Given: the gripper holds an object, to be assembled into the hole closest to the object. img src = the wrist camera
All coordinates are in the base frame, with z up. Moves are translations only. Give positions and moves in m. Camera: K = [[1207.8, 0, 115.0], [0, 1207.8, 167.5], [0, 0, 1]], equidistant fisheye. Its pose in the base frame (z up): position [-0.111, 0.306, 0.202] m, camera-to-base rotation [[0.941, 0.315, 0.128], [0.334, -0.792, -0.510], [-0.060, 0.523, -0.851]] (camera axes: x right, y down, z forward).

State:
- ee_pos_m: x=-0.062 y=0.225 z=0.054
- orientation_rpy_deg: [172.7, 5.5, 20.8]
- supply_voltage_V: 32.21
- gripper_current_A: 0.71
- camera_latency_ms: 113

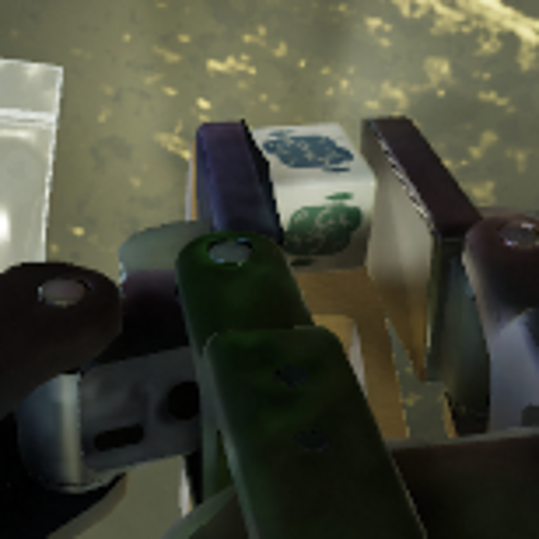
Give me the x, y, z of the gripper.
x=-0.062 y=0.225 z=0.054
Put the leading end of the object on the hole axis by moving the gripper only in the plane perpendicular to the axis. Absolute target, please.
x=-0.061 y=0.225 z=0.059
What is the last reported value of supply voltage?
32.21 V
